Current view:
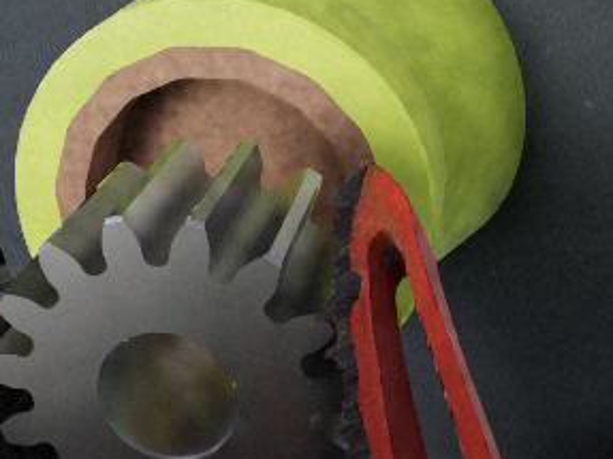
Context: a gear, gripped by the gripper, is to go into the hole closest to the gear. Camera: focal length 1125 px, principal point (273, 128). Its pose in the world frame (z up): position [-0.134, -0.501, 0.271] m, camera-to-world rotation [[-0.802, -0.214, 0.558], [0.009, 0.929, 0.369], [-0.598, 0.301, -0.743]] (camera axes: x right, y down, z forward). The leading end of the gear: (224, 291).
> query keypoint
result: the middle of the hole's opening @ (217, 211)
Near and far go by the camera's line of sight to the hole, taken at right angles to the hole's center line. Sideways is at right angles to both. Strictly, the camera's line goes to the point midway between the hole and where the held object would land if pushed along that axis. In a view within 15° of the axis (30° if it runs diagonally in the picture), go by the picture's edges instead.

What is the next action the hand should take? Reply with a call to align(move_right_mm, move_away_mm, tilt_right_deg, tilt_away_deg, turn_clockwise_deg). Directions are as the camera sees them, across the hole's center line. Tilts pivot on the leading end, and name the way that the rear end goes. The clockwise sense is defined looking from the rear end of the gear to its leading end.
align(-6.8, 6.2, 0, 0, 0)

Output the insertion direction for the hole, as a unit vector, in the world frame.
[0.42, 0.05, -0.91]

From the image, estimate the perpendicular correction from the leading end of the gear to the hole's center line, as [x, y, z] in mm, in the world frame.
[8.1, 2.1, 3.8]

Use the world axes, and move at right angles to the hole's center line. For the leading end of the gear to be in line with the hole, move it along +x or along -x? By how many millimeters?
+x, 8.1 mm
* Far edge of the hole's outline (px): (155, 313)
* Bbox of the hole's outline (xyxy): [84, 77, 353, 333]
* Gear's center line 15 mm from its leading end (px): (192, 350)
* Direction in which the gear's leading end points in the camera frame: [0.20, -0.32, 0.93]
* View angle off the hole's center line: 27°
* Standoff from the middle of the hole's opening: 30.0 mm
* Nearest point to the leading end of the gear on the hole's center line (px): (158, 299)
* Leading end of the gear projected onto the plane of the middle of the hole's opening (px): (273, 203)
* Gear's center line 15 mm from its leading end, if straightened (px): (191, 350)
